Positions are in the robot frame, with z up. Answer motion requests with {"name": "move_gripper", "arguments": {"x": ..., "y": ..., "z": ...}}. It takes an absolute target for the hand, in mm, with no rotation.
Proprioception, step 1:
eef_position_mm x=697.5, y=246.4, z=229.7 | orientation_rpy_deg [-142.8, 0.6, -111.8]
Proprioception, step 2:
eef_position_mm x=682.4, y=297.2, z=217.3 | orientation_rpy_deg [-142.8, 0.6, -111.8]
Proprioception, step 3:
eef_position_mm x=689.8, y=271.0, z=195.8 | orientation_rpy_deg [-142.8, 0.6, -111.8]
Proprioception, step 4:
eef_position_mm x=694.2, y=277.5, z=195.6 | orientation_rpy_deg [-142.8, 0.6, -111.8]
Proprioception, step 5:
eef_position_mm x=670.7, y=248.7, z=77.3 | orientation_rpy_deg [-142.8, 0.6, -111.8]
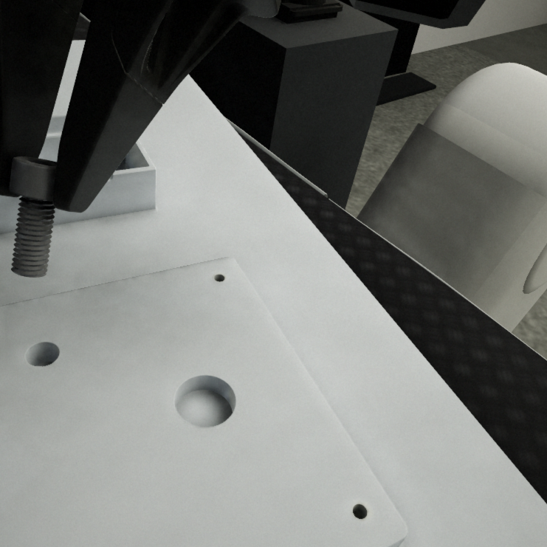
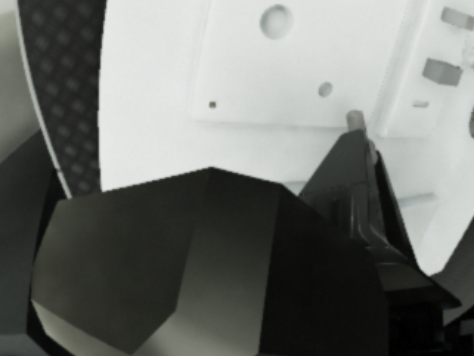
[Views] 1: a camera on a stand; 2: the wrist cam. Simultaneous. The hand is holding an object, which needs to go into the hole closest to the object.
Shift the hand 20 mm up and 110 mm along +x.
{"name": "move_gripper", "arguments": {"x": 780.7, "y": 248.7, "z": 97.3}}

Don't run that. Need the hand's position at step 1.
x=697.5, y=246.4, z=229.7

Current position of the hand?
x=670.7, y=248.7, z=77.3

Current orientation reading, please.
[-142.8, 0.6, -111.8]
